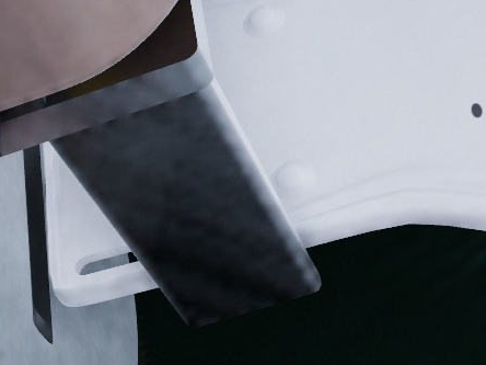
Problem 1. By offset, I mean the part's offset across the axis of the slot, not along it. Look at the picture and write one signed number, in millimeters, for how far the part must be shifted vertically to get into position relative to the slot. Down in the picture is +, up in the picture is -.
-0.7 mm
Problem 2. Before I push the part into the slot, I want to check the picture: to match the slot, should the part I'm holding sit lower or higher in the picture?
higher
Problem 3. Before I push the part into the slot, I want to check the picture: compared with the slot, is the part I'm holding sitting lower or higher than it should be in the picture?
lower
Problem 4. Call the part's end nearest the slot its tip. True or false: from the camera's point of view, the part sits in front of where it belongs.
False
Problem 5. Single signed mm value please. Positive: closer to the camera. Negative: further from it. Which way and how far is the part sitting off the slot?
-2.3
